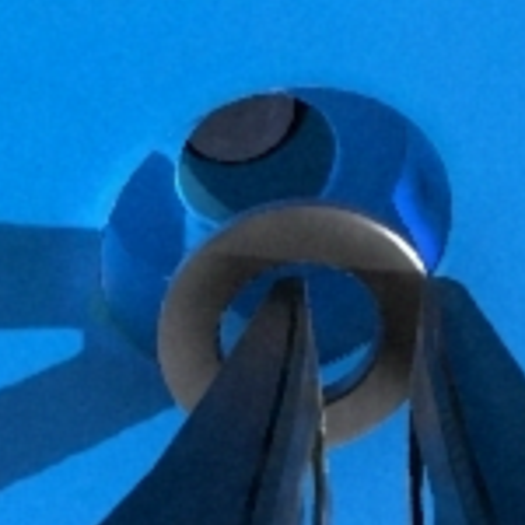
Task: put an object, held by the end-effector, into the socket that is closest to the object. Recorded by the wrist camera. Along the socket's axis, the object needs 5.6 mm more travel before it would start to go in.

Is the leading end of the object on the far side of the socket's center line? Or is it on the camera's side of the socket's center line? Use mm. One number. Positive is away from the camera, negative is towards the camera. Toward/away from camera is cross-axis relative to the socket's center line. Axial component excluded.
6
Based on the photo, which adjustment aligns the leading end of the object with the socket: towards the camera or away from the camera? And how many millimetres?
towards, 6 mm
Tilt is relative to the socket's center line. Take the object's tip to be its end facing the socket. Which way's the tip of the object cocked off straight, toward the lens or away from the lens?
Away
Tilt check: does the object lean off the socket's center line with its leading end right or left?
right
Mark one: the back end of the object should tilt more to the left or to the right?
right
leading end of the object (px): (298, 321)
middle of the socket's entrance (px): (284, 245)
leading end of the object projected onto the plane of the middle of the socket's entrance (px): (287, 284)
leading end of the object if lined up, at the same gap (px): (295, 280)
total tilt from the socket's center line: 12°
